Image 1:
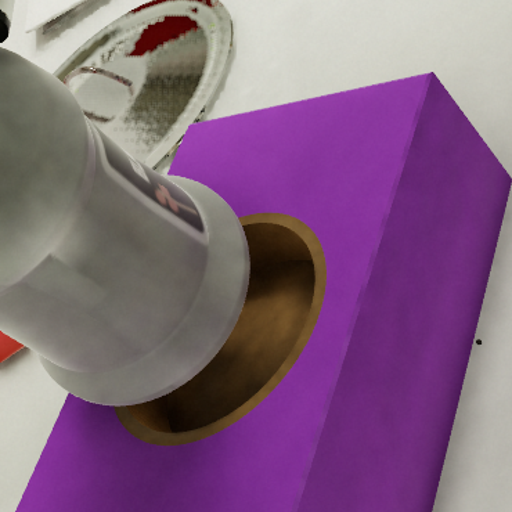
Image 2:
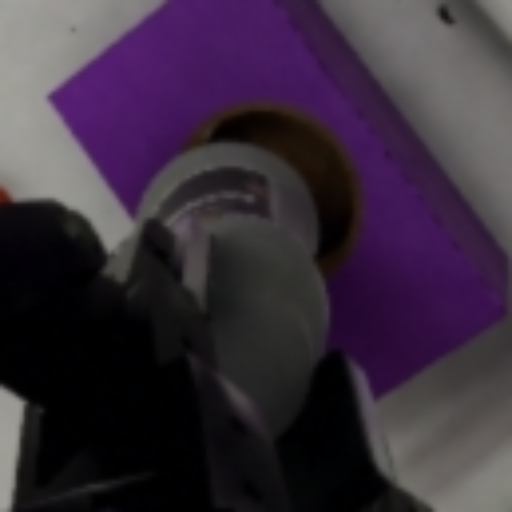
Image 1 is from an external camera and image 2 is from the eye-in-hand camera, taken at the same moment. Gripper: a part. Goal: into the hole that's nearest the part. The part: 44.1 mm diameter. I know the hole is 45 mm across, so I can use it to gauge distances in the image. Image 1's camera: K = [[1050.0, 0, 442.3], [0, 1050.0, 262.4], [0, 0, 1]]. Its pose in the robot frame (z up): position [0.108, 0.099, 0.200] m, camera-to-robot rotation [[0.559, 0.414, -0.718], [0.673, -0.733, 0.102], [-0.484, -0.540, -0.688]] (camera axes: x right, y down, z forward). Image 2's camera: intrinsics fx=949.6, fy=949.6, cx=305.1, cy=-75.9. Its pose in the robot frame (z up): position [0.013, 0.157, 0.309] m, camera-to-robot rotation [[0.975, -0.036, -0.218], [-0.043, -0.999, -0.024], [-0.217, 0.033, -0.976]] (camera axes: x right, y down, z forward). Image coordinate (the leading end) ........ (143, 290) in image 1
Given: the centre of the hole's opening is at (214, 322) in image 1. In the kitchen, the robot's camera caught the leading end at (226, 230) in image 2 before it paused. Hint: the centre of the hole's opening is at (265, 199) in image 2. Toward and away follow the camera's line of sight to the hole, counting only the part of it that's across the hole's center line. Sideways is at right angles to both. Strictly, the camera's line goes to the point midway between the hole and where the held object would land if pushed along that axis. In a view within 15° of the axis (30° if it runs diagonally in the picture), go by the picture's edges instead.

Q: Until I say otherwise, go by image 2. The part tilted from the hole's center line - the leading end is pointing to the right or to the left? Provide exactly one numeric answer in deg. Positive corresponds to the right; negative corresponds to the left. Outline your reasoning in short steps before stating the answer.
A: Leading end at (226, 230)
50 mm back along its center line: (229, 325)
If it were straight, that would be at (148, 321)
The difference has a component of 76.5 px to the right
At about 5.02 px/mm, that's 76.5 / 5.02 = 15.2 mm
Its back end leans asin(15.2 / 50) = 18° that way, so its leading end points to the left
Answer: -18
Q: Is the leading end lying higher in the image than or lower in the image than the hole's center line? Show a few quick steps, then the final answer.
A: Leading end at (226, 230), hole at (265, 199)
Gap along the axis ≈ 11.7 mm
Pushed straight in, it lands at (240, 214)
Its miss has a component of 17.4 px toward the bottom of the picture
Scale that way ≈ 3.91 px/mm
Offset = 17.4 / 3.91 = 4.5 mm
Answer: Lower
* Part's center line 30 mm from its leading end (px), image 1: (38, 223)
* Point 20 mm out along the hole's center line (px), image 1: (141, 264)
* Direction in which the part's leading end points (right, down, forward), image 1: [0.30, 0.38, 0.88]
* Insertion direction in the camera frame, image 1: [0.48, 0.54, 0.69]
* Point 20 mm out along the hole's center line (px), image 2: (243, 226)
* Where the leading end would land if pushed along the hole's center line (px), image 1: (185, 322)
